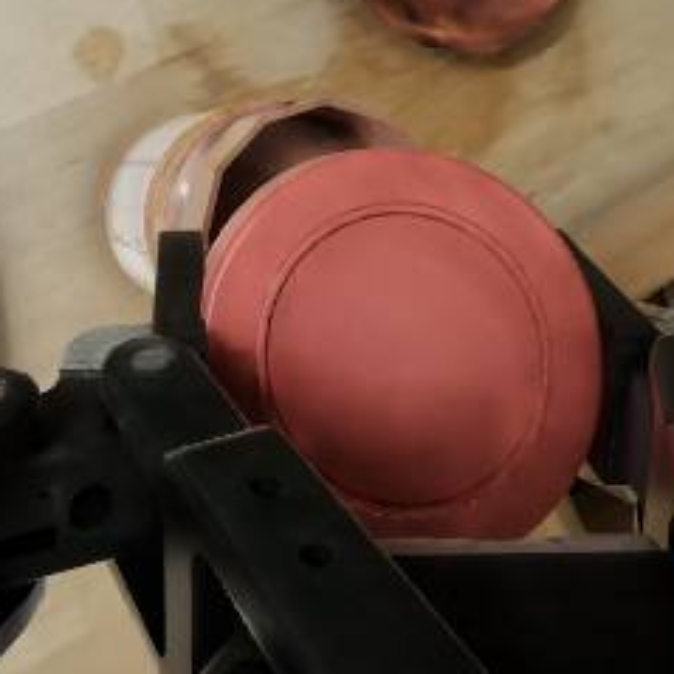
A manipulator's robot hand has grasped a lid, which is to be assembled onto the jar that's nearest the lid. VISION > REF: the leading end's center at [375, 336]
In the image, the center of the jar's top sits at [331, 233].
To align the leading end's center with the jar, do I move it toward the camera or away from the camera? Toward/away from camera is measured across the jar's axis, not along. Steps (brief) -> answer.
Leading end at [375, 336], jar at [331, 233]
Gap along the axis ≈ 29.1 mm
Pushed straight on, it lands at [306, 310]
Its miss has a component of 6.8 px toward the camera
Scale that way ≈ 5.16 px/mm
Offset = 6.8 / 5.16 = 1.3 mm
Final answer: Away

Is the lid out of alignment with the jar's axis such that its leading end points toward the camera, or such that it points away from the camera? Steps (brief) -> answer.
Leading end at [375, 336]
20 mm back along its center line: [405, 353]
If it were straight, that would be at [438, 360]
The difference has a component of 32.5 px toward the camera
At about 6.9 px/mm, that's 32.5 / 6.9 = 4.7 mm
Its back end leans asin(4.7 / 20) = 14° that way, so its leading end points away from the camera
Final answer: Away
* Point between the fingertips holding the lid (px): [353, 275]
